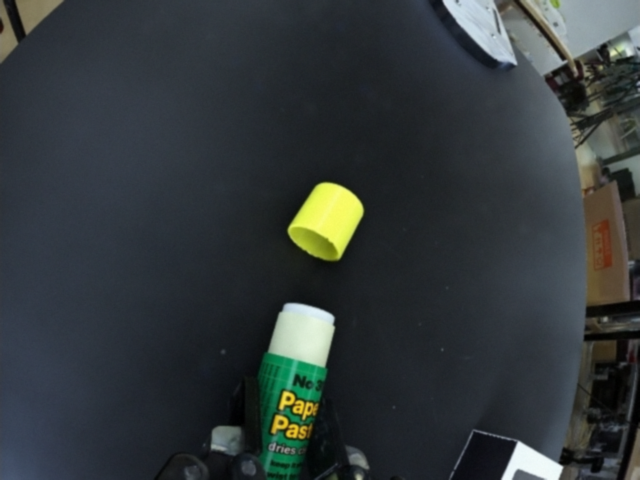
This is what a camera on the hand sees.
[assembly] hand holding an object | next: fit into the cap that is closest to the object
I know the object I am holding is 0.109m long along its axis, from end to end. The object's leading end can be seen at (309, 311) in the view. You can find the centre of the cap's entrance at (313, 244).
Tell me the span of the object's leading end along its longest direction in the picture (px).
52

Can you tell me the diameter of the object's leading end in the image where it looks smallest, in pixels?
11

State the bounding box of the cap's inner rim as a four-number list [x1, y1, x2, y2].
[289, 226, 338, 259]

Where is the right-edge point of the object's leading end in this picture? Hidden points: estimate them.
(334, 318)

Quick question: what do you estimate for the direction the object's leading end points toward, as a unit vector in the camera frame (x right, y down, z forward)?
[0.24, -0.88, 0.41]

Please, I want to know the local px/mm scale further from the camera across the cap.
0.8

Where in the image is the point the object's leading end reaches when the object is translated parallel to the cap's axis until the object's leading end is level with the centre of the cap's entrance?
(338, 258)

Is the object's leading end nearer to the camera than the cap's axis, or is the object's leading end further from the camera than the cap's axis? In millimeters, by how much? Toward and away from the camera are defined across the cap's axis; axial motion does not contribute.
0 mm

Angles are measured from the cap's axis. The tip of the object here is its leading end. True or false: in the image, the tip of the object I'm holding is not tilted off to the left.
False

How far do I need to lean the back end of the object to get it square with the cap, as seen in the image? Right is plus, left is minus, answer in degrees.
-13.6°
